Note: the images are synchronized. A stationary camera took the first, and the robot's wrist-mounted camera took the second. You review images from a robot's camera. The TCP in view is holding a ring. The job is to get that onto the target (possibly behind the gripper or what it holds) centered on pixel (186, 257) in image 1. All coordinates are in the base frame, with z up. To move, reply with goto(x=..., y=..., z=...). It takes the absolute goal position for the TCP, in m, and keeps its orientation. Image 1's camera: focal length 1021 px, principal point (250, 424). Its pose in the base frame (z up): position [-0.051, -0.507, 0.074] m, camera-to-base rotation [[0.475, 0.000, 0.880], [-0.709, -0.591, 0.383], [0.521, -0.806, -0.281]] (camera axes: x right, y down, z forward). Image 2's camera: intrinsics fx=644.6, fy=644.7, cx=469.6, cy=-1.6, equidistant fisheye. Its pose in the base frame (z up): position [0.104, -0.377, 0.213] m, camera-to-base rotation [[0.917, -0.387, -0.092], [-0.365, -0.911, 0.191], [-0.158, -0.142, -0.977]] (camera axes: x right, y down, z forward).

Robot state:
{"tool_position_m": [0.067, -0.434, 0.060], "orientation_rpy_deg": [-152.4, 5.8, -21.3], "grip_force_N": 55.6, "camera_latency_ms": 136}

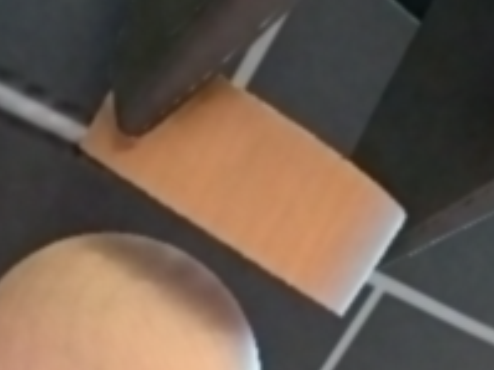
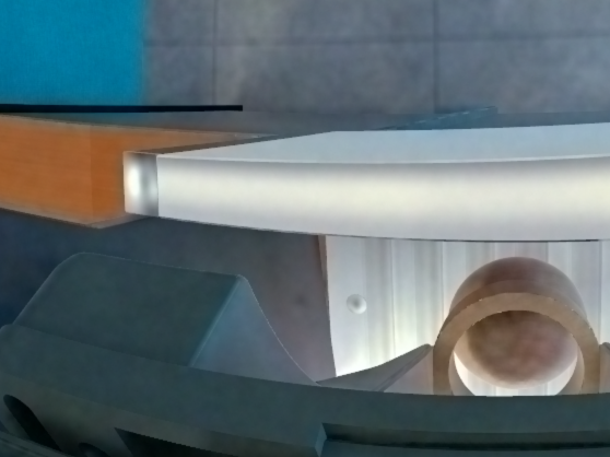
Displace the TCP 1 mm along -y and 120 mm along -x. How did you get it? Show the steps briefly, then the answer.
Now at [0.067, -0.434, 0.060]
Move by [-0.120, -0.001, 0.000]
x: 0.067 - 0.120 = -0.053
y: -0.434 - 0.001 = -0.435
z: 0.060 + 0.000 = 0.060
=> goto(x=-0.053, y=-0.435, z=0.060)
